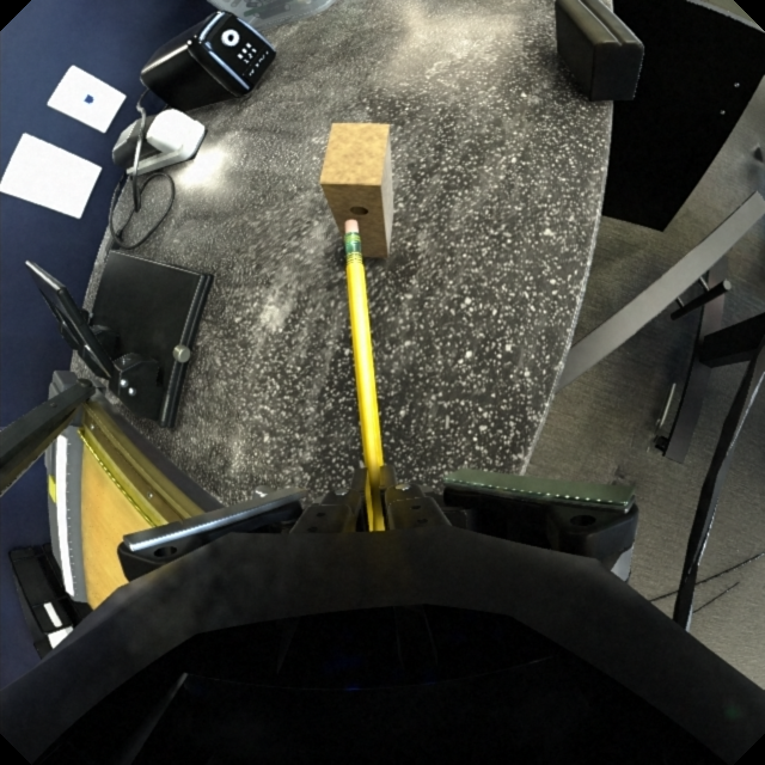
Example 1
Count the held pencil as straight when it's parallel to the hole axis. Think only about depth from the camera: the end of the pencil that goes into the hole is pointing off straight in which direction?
Away from the camera
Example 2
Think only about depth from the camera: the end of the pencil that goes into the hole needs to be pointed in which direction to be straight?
Toward the camera
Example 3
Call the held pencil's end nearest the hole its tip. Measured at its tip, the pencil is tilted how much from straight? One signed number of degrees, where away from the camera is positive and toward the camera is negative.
+5.4°
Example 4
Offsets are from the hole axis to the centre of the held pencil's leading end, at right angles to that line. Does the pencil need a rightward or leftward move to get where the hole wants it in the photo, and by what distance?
Rightward, 3.0 mm
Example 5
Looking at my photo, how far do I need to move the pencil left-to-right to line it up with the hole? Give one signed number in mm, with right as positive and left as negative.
+3.0 mm
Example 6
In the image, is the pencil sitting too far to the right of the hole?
No
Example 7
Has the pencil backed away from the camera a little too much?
Yes
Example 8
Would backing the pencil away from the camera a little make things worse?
Yes
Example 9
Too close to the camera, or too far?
Too far.
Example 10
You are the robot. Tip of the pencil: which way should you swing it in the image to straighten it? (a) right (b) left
a
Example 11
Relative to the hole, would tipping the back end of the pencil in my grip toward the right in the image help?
No
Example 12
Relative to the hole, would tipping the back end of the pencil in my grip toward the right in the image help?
No
